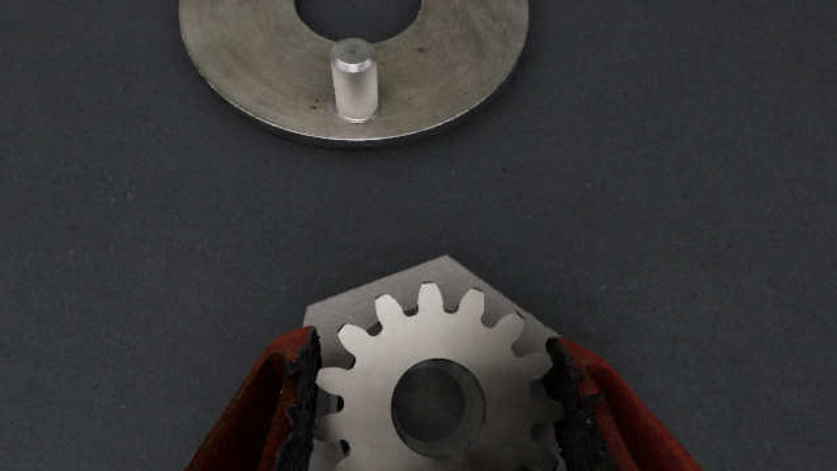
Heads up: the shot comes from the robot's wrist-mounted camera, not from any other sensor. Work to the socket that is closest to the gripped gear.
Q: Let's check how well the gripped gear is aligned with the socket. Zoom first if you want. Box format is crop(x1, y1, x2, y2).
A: crop(310, 121, 660, 471)
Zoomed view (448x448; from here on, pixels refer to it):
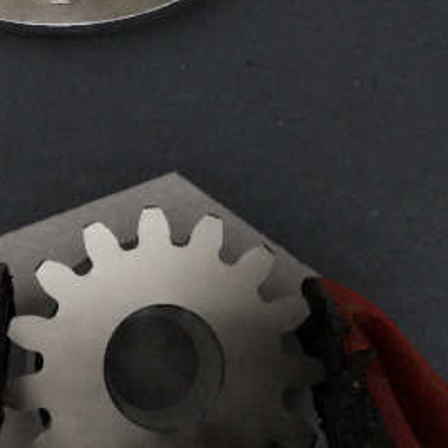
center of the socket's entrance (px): (153, 362)
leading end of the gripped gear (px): (152, 361)
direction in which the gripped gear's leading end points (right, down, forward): [-0.04, 0.29, 0.96]
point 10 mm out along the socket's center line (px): (157, 354)
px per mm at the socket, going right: 5.8
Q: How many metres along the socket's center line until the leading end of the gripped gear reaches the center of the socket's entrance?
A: Hard to tell from nearly end-on: probably 0.000 to 0.008 m. A side view would settle it.
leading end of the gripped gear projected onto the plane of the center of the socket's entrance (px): (150, 364)
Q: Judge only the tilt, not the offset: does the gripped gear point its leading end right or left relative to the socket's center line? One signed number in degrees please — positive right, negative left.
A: 1
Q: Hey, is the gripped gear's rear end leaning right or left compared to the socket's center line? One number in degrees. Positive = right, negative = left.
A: -1
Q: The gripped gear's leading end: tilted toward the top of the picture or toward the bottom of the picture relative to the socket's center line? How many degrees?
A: up, 8°
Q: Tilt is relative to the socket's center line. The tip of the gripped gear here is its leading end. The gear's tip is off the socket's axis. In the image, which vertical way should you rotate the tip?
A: Down
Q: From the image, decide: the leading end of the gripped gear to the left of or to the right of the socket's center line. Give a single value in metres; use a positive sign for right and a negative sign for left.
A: 0.000
